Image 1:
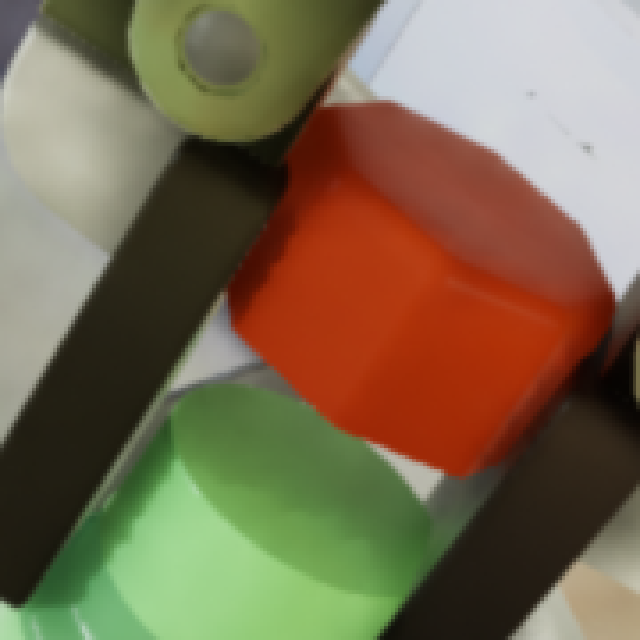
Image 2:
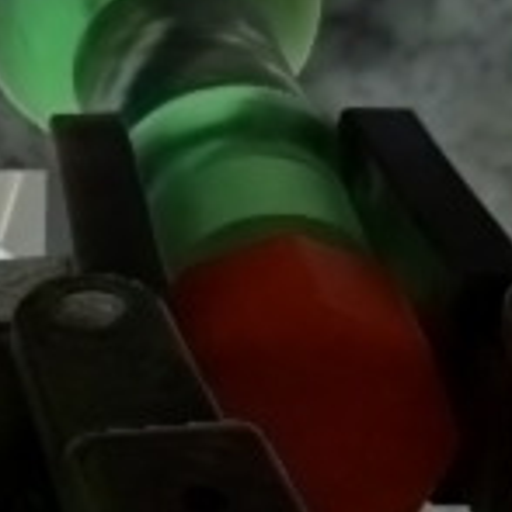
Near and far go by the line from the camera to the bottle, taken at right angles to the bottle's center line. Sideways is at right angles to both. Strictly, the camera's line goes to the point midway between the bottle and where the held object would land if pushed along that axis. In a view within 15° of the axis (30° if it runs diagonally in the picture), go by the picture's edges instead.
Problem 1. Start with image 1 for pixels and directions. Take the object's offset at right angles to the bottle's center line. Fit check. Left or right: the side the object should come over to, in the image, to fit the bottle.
Right
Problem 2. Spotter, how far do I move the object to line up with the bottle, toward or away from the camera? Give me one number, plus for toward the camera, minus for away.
+2 mm
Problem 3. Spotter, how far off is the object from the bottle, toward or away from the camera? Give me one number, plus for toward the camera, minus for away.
-2 mm
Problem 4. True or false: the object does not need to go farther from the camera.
True
